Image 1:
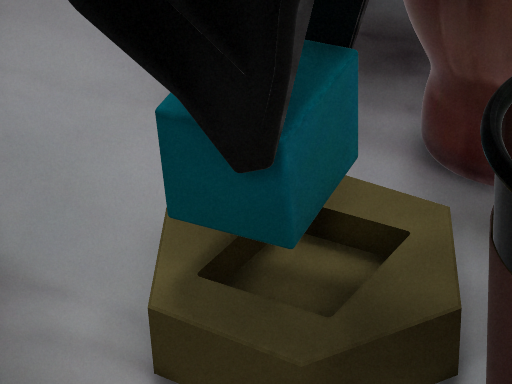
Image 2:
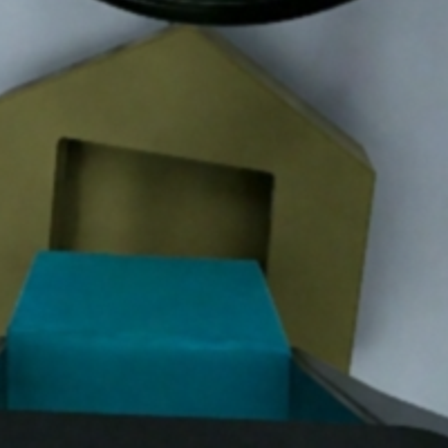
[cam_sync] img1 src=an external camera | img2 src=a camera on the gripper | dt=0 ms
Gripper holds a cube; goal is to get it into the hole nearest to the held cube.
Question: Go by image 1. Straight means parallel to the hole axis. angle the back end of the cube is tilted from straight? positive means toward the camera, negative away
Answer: +8°
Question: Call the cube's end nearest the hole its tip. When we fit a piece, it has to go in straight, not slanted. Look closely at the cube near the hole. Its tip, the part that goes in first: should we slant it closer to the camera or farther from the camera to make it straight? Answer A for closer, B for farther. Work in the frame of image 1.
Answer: A
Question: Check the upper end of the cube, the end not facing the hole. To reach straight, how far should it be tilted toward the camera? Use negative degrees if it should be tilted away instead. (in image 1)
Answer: -8°
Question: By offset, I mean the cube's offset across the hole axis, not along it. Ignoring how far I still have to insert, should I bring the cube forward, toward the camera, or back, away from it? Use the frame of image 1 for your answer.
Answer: I should bring it forward.
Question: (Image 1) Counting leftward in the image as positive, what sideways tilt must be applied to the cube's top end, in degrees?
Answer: -3°
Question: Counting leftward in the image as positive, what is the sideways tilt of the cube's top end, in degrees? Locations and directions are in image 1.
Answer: 3°
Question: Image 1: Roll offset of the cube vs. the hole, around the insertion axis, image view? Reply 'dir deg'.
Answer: ccw 4
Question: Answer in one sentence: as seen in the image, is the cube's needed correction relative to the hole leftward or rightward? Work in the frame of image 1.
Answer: Its needed correction is rightward.
